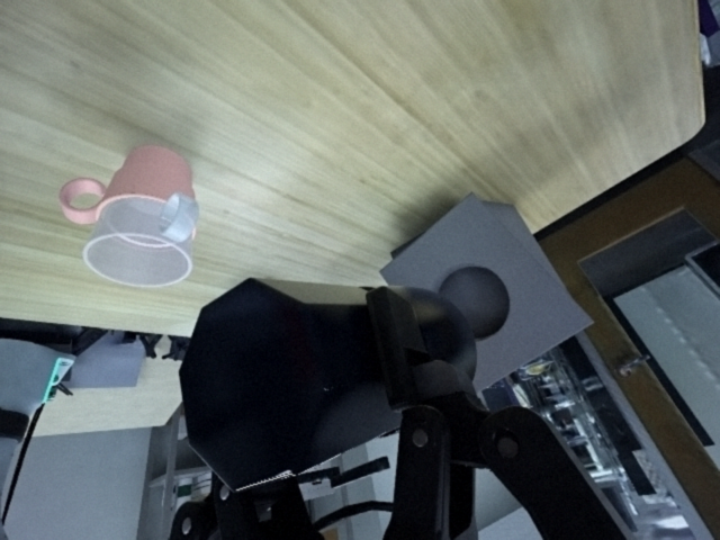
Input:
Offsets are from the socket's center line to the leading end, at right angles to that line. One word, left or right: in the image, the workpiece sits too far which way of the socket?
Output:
left
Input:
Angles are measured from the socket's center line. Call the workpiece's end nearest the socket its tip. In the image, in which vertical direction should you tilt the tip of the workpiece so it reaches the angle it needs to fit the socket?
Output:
Up
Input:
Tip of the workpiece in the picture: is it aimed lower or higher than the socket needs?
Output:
lower
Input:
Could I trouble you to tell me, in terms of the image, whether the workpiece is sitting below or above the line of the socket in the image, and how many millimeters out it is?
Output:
Below, 28 mm
